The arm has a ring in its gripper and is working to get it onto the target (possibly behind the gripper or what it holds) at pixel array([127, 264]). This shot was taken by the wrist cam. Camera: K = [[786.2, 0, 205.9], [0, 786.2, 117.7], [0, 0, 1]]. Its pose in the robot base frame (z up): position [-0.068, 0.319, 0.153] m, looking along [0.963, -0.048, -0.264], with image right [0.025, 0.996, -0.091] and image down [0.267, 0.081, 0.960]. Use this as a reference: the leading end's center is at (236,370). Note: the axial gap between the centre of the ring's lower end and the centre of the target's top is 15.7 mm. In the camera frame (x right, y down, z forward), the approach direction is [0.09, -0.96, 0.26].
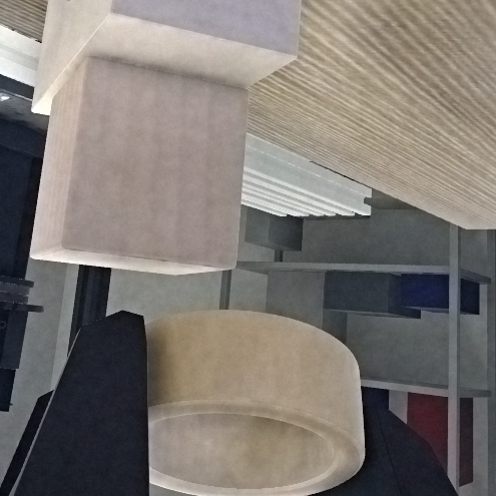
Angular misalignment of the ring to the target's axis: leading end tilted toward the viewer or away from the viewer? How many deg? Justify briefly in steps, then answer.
If it were straight, the ring would be seen about 92° from end-on
It's seen about 64° from end-on
Its rear end leans 92 - 64 = 28° toward the viewer, so its leading end points away from the viewer
So: 28° away
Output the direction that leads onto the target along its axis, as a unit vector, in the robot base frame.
[0.00, 0.00, -1.00]
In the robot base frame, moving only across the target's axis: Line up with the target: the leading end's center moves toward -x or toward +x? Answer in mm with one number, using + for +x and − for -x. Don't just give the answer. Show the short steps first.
Move to the right ≈ -20.3 mm, along [0.06, 1.00, 0.00]
Move away from the viewer ≈ -5.7 mm, along [1.00, -0.06, 0.00]
x: -20.3 × 0.06 + -5.7 × 1.0 = -6.9 mm
So: -6.9
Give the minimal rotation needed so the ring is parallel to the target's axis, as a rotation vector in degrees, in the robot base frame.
[2, 28, 0]
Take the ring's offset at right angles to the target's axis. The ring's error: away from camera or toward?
Away from the camera.
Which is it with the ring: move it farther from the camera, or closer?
Move it closer to the camera, 5.7 mm.
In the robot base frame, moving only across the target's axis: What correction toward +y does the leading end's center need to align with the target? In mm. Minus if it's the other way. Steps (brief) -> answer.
Move to the right ≈ -20.3 mm, along [0.06, 1.00, 0.00]
Move away from the viewer ≈ -5.7 mm, along [1.00, -0.06, 0.00]
y: -20.3 × 1.0 + -5.7 × -0.06 = -20.0 mm
So: -20.0
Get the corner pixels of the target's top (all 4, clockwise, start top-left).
(26,258), (60,248), (239,271), (177,276)
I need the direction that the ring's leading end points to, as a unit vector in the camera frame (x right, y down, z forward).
[0.07, -0.72, 0.69]
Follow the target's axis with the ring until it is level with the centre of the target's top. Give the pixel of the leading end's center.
(243,277)
